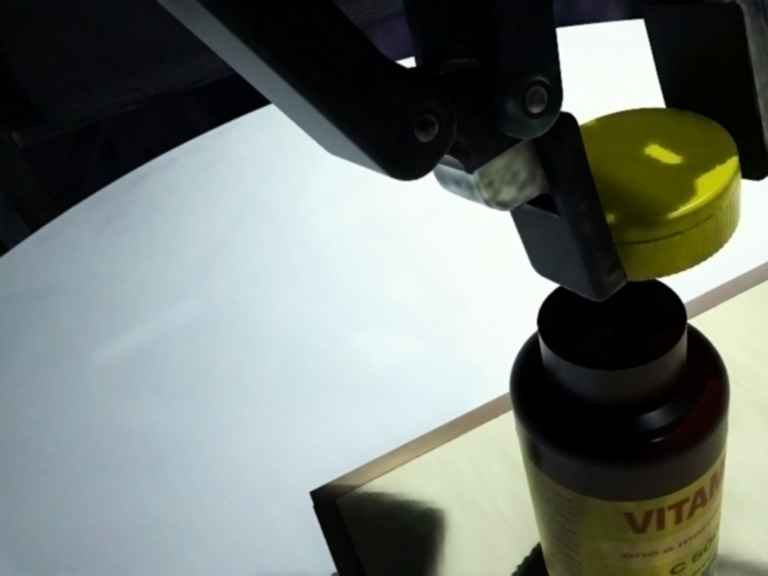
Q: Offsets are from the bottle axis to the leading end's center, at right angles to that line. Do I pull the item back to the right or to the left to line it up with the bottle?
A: left
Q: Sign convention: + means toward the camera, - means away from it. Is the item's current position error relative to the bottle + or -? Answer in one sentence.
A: The error is -.
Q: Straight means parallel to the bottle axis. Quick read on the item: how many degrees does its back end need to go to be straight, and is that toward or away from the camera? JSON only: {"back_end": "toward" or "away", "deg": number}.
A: {"back_end": "away", "deg": 4.4}
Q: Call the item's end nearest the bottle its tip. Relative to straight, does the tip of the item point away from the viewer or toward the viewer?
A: away
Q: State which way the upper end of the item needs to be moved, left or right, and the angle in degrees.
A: Right, 3.4 degrees
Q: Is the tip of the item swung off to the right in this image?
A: Yes.
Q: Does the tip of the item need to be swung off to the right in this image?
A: No.
